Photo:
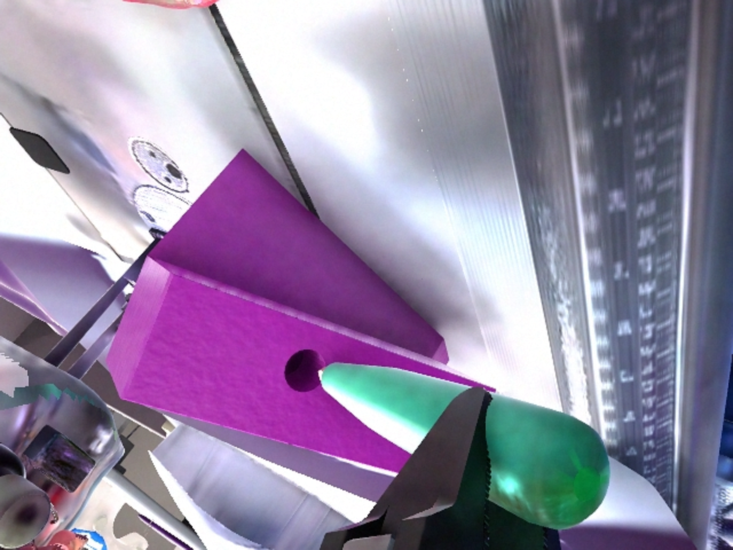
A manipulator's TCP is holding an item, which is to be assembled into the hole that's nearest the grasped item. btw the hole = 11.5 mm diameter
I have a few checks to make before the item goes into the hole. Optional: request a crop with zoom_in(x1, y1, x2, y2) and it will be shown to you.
zoom_in(230, 290, 390, 450)
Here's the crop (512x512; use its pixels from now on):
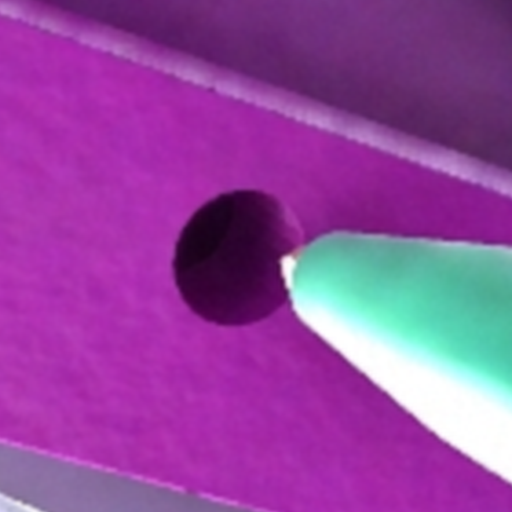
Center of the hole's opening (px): (240, 258)
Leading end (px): (287, 261)
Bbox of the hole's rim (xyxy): [172, 189, 305, 326]
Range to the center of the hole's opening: 19.6 cm
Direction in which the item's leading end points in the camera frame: [-0.47, -0.06, 0.88]
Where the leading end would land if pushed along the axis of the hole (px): (277, 254)
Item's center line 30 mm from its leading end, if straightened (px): (438, 367)

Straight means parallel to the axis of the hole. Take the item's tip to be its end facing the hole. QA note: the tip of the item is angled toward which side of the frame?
Left

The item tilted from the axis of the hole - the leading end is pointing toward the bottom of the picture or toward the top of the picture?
Down
